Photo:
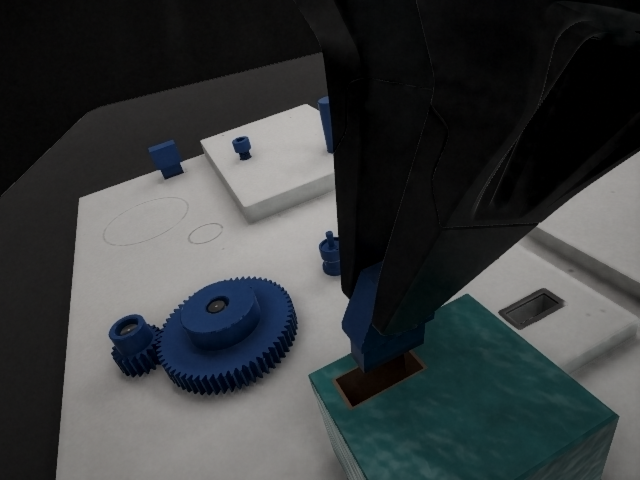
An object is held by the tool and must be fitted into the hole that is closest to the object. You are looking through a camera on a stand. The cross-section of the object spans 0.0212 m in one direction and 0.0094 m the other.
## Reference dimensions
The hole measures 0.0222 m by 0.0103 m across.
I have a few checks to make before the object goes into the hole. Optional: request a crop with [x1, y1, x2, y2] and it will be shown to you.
[300, 270, 470, 440]
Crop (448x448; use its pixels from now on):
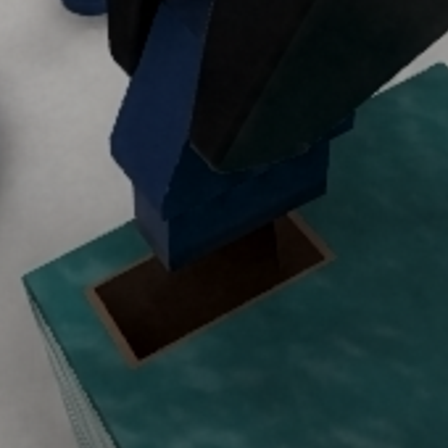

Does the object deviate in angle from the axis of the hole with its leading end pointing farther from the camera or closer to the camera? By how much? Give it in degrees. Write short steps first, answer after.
Leading end at [231, 209]
10 mm back along its center line: [232, 140]
If it were straight, that would be at [219, 139]
The difference has a component of 2.3 px closer to the camera
At about 7.79 px/mm, that's 2.3 / 7.79 = 0.3 mm
Its rear end leans asin(0.3 / 10) = 2° that way, so its leading end points farther from the camera
So: Farther, 2 degrees

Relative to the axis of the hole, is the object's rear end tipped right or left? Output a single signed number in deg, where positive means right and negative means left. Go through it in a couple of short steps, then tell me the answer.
Leading end at [231, 209]
10 mm back along its center line: [232, 140]
If it were straight, that would be at [219, 139]
The difference has a component of 12.7 px right
At about 10.66 px/mm, that's 12.7 / 10.66 = 1.2 mm
Its rear end leans asin(1.2 / 10) = 7° that way, so its leading end points left
So: 7

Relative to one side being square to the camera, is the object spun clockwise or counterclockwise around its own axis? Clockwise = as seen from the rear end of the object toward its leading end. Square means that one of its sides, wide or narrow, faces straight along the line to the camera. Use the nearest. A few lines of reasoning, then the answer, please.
Across its leading end, its midline runs from [151, 249] to [306, 172]
Square to the camera, that would run from [138, 205] to [326, 214]
So it's rolled about 35° counterclockwise
So: Counterclockwise

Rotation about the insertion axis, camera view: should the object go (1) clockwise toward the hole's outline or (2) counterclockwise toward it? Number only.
1

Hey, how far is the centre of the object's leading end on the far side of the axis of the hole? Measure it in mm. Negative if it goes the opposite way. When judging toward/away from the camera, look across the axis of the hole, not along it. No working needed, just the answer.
-0.5
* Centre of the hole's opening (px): [208, 273]
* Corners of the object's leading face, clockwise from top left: [134, 226], [287, 152], [326, 193], [169, 273]
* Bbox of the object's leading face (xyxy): [134, 152, 326, 273]
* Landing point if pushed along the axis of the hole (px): [242, 272]
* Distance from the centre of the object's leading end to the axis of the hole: 3.5 mm
